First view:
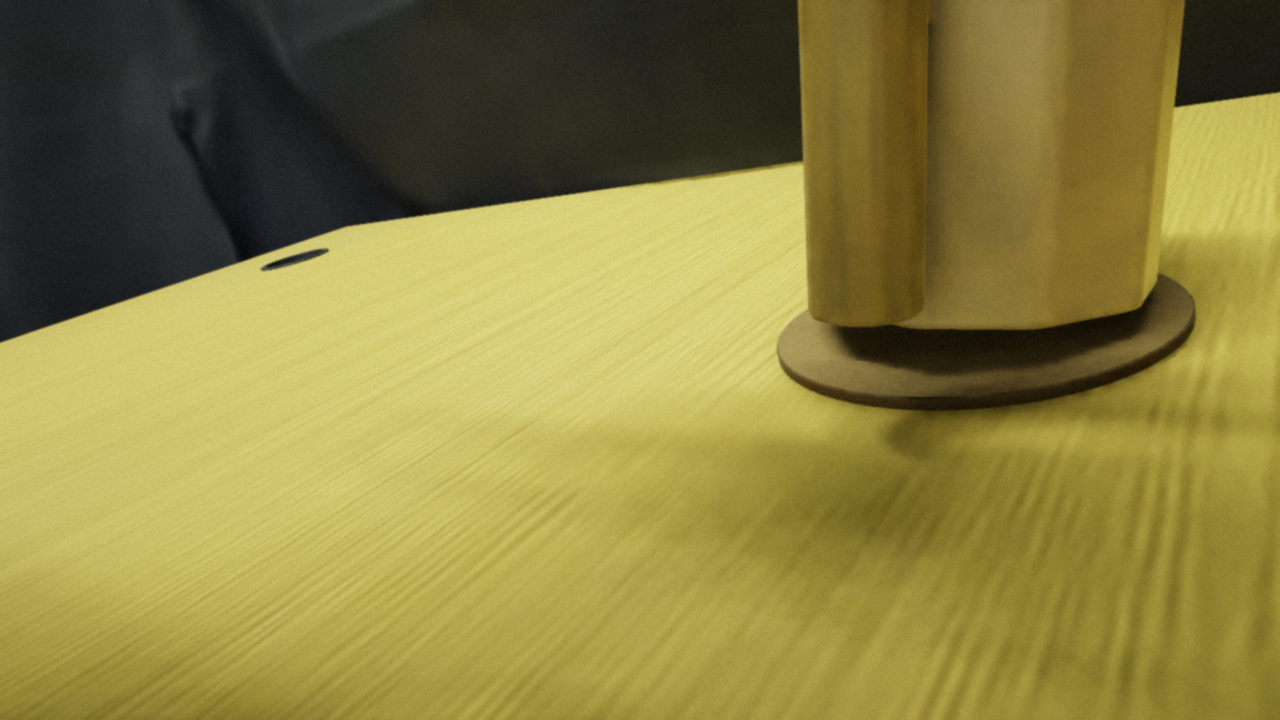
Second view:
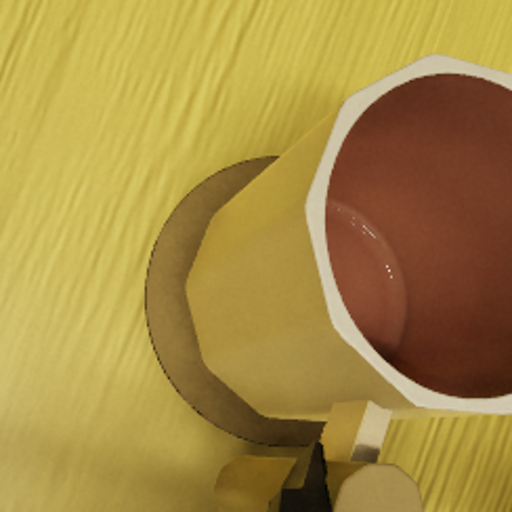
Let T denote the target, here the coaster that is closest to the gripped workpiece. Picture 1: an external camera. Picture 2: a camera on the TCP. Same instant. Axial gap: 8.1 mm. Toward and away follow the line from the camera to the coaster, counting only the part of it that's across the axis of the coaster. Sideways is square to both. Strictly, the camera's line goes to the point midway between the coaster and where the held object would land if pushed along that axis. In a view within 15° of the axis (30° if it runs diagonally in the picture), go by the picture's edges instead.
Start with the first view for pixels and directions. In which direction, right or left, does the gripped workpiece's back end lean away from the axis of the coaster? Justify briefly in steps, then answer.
Leading end at (970,285)
50 mm back along its center line: (976,85)
If it were straight, that would be at (950,90)
The difference has a component of 26.6 px right
At about 4.53 px/mm, that's 26.6 / 4.53 = 5.9 mm
Its back end leans asin(5.9 / 50) = 7° that way, so its leading end points left
Answer: Right

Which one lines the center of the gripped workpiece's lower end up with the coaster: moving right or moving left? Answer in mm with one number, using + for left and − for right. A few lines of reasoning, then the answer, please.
Leading end at (970,285), coaster at (965,315)
Gap along the axis ≈ 8.1 mm
Pushed straight on, it lands at (973,314)
Its miss has a component of 8.8 px right
Scale that way ≈ 4.07 px/mm
Offset = 8.8 / 4.07 = 2.2 mm
Answer: 2.2
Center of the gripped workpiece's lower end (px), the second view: (304,302)
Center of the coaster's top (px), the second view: (292,302)
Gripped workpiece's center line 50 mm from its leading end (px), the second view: (370,276)
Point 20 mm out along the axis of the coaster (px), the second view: (307,297)
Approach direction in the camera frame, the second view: [-0.29, -0.04, 0.96]
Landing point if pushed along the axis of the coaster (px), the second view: (298,304)
